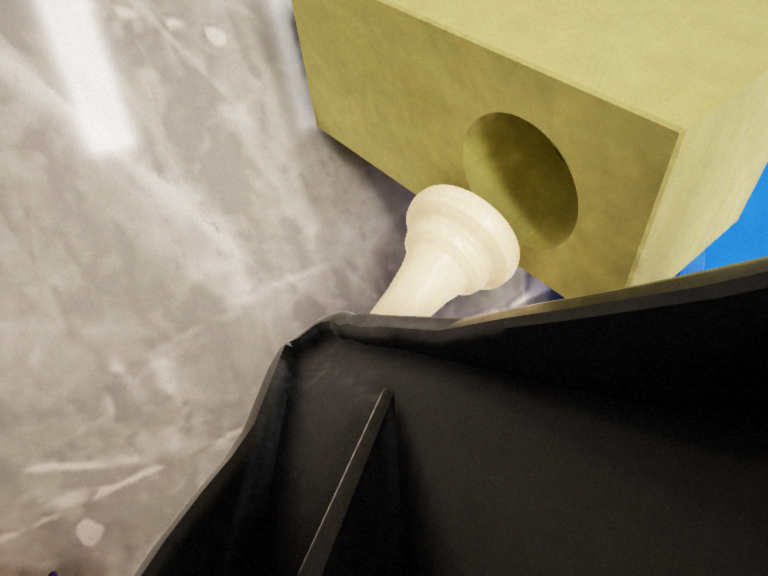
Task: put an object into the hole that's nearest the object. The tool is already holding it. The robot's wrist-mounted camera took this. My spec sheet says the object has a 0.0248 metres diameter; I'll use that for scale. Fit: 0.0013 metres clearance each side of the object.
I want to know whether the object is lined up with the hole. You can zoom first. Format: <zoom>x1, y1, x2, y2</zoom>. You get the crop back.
<zoom>250, 10, 630, 390</zoom>
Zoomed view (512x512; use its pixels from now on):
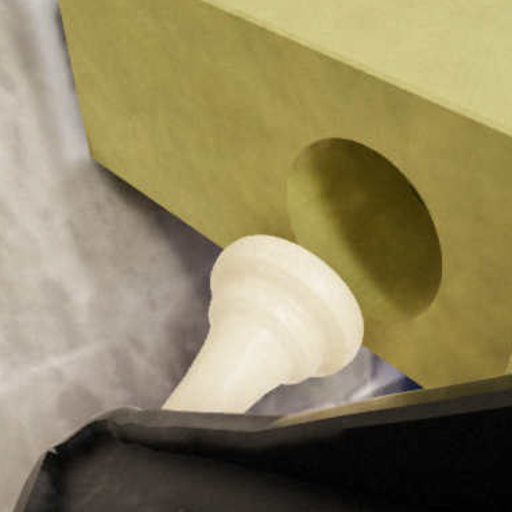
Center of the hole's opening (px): [358, 234]
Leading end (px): [292, 298]
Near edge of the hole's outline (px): [418, 192]
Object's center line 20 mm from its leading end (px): [214, 393]
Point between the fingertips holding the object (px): [182, 439]
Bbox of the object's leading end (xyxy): [225, 232, 366, 358]
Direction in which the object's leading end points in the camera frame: [0.60, -0.69, 0.40]
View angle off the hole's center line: 52 deg
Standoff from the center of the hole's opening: 6.1 mm
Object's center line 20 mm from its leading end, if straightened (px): [189, 368]
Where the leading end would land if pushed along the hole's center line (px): [321, 278]
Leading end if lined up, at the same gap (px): [326, 255]
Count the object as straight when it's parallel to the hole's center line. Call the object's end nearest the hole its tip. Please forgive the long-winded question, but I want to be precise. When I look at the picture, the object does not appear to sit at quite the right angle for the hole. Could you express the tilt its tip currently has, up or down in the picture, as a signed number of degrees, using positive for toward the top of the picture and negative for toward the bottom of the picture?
+14°
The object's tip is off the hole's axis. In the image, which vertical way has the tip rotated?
Up
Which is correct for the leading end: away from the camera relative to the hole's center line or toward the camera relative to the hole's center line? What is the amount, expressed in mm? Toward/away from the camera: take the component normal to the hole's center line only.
Away, 13.1 mm
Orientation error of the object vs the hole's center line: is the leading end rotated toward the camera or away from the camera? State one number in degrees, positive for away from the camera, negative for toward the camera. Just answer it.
3
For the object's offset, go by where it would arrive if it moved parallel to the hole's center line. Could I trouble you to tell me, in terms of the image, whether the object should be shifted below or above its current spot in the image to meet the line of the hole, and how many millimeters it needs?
Above, 2.3 mm
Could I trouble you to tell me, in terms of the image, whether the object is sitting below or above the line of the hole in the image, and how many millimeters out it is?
Below, 2.3 mm
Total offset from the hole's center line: 13.3 mm
